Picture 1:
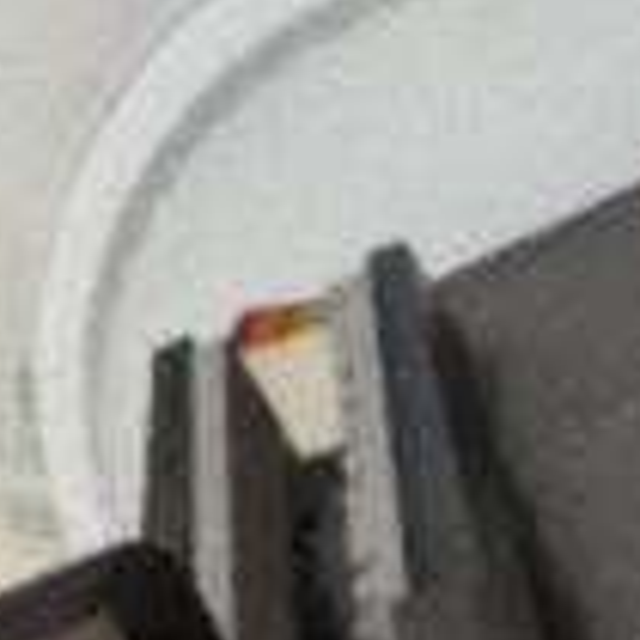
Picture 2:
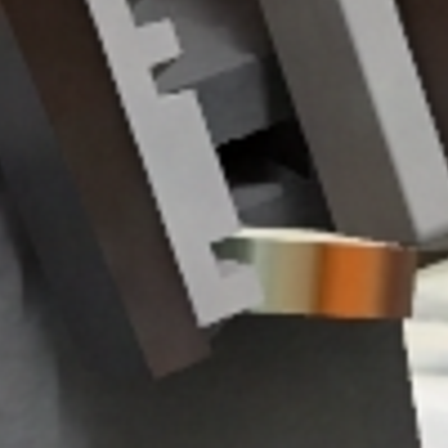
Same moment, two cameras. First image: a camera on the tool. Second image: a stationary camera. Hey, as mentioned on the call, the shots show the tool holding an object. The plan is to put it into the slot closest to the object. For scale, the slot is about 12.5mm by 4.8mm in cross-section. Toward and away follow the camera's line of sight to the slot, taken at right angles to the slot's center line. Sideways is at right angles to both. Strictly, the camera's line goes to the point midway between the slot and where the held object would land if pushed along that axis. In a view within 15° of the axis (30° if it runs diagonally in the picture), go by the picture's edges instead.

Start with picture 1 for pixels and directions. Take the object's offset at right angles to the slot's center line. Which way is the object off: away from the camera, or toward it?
away

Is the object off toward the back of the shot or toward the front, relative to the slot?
Toward the back

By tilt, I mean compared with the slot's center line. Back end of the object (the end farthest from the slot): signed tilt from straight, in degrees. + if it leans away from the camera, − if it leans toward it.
-16.9°

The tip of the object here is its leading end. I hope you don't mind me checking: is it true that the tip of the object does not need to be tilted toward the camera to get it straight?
No

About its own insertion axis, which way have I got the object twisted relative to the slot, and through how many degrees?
Clockwise, through 22.6 degrees.

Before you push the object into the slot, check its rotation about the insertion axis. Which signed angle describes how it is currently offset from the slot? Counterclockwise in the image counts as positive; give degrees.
-22.6°

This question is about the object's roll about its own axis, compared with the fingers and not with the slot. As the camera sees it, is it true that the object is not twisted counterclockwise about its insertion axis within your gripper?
Yes

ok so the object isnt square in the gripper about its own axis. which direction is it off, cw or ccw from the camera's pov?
cw

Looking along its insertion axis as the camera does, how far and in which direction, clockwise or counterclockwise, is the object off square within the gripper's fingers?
It's 23.3° clockwise off square in the fingers.

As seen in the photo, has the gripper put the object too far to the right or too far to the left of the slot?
It has put it too far to the right.

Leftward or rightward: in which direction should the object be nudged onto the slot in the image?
Leftward

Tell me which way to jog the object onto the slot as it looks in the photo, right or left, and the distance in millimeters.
Left, 3.0 millimeters
